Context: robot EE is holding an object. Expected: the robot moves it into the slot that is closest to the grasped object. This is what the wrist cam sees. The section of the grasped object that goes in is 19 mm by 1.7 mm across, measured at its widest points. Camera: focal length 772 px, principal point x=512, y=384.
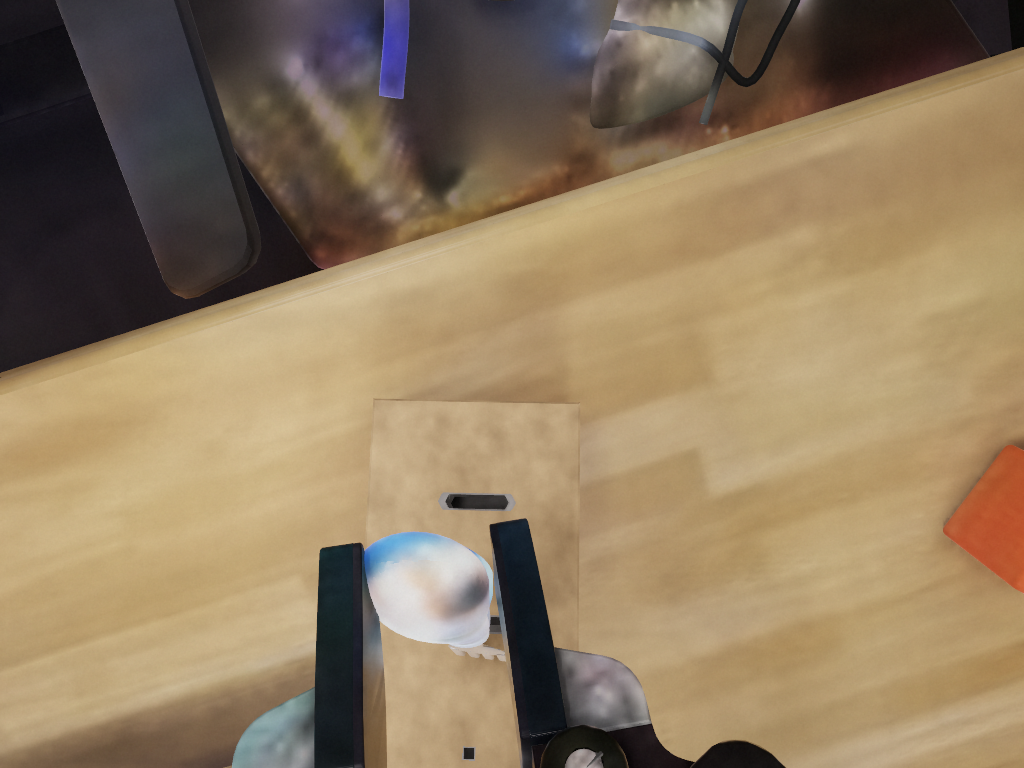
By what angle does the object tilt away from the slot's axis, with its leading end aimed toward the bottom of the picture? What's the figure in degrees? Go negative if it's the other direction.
14

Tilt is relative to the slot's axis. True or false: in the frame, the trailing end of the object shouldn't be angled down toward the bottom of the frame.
False

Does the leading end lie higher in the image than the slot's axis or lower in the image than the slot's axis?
Lower

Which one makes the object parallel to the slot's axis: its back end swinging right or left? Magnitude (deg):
Right, 1 deg

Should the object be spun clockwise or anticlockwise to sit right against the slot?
anticlockwise

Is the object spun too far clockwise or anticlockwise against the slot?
clockwise

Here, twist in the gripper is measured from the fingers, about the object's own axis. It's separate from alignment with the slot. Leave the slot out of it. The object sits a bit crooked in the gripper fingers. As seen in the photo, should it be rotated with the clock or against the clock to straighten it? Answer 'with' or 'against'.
against

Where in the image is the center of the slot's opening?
x=473, y=623

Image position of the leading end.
x=482, y=656

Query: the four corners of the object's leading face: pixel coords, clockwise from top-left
x=456, y=650, x=508, y=656, x=508, y=662, x=456, y=655

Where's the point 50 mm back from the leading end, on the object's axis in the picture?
x=468, y=636

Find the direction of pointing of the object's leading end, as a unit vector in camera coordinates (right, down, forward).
[0.04, 0.43, 0.90]

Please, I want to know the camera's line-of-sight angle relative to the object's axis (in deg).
7 deg

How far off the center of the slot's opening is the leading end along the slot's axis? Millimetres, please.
Unclear when looking along the axis: probably 0 to 27 mm. A look from the side would settle it.

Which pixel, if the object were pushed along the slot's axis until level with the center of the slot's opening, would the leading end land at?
x=482, y=654

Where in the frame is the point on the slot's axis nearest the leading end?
x=472, y=625

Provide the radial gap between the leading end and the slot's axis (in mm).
10 mm
